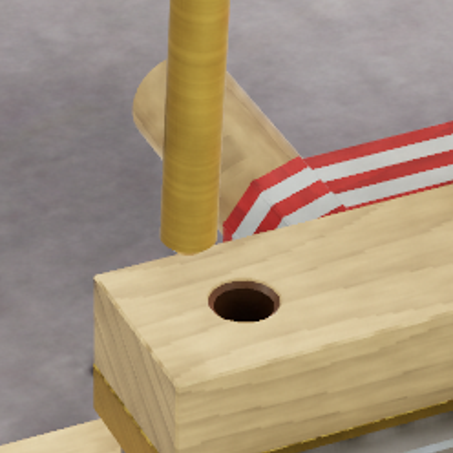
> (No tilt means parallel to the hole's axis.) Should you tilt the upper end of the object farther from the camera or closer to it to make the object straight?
farther
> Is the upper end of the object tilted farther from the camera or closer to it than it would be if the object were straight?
closer
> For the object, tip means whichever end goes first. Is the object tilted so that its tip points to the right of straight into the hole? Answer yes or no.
no
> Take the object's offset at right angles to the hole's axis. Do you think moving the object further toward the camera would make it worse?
Yes
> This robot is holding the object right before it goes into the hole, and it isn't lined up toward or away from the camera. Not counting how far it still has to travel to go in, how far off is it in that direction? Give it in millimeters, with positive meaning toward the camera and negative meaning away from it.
+5.6 mm
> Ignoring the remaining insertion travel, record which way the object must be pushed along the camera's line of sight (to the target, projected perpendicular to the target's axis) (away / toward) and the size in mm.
Away, 5.6 mm
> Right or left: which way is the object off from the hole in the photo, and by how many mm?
Left, 6.1 mm
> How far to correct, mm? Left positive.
-6.1 mm
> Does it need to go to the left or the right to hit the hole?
right
